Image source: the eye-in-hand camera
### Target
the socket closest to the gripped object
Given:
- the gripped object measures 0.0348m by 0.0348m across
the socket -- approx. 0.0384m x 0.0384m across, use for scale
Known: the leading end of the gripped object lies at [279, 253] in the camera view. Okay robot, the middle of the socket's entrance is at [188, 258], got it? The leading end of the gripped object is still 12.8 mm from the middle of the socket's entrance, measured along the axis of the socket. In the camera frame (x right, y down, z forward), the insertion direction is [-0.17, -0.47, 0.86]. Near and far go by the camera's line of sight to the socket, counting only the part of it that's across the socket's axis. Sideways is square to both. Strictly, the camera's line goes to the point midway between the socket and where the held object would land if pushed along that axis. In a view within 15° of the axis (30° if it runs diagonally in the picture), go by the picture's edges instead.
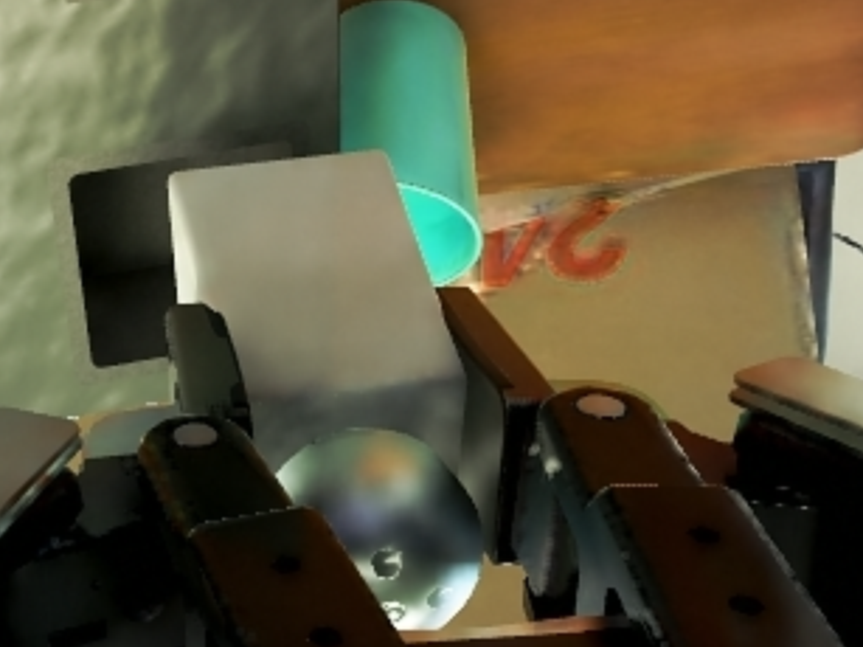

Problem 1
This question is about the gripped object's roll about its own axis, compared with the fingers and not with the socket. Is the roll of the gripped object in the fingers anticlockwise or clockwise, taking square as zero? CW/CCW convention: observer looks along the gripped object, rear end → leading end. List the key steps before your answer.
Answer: Across its leading end, its midline runs from [174, 264] to [384, 241]
Square in the fingers, that would run from [174, 259] to [384, 246]
So it's rolled about 3° anticlockwise
Final answer: anticlockwise

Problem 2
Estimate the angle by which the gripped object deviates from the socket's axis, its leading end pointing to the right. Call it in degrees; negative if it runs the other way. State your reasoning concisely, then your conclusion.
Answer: Leading end at [279, 253]
50 mm back along its center line: [340, 447]
If it were straight, that would be at [386, 424]
The difference has a component of 51.5 px to the left
At about 7.75 px/mm, that's 51.5 / 7.75 = 6.6 mm
Its rear end leans asin(6.6 / 50) = 8° that way, so its leading end points to the right
Final answer: 8

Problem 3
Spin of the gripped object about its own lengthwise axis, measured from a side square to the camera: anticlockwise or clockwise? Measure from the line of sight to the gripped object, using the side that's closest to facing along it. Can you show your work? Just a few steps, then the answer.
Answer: Across its leading end, its midline runs from [174, 264] to [384, 241]
Square to the camera, that would run from [179, 284] to [382, 220]
So it's rolled about 13° clockwise
Final answer: clockwise

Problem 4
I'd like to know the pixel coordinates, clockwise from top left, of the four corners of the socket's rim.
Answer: [67, 175], [291, 139], [297, 333], [92, 369]

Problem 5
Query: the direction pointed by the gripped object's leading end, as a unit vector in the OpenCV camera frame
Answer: [-0.05, -0.53, 0.84]

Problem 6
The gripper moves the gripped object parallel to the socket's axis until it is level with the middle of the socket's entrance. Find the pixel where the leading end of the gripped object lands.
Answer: [258, 220]

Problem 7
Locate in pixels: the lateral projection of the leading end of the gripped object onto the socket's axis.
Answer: [205, 293]
